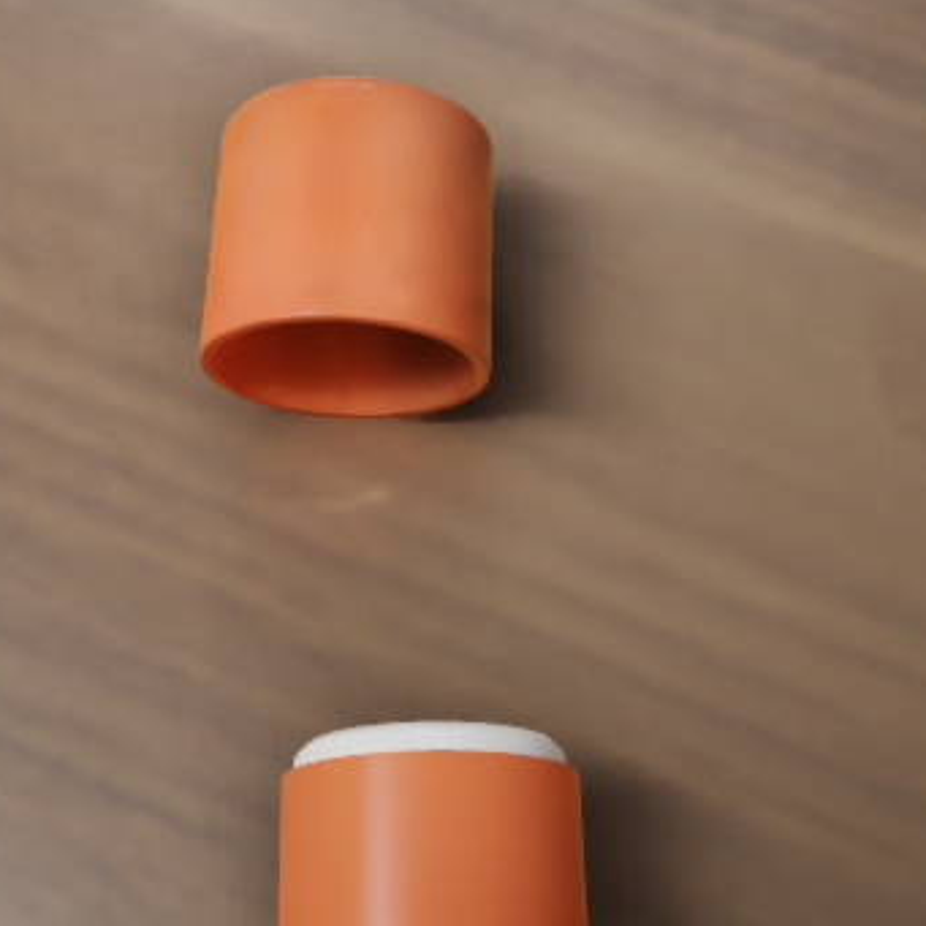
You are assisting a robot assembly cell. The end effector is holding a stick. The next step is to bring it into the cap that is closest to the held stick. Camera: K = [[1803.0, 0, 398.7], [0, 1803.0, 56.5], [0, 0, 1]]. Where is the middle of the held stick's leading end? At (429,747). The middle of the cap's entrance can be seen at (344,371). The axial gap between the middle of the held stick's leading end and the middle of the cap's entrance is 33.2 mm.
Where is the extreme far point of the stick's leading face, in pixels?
(425,772)

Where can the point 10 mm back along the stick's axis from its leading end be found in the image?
(432,877)

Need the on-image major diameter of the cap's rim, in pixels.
266

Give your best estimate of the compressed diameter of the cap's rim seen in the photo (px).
93

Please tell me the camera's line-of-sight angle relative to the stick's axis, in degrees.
79

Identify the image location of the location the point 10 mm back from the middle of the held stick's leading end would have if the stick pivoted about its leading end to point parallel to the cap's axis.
(425,877)

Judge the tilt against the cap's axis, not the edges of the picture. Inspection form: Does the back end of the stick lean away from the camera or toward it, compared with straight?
The back end leans 2° toward the camera.

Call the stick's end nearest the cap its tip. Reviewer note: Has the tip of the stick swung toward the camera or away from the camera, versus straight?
The tip has swung 2° away from the camera.

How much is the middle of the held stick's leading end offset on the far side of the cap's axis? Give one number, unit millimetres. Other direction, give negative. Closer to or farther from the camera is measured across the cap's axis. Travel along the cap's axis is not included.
-1.1

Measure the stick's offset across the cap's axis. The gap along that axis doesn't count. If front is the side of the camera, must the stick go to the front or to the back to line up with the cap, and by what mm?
To the back, 1.1 mm.

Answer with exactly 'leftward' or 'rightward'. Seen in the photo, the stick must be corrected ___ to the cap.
leftward

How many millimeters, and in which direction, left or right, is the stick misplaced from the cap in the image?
9.1 mm, right
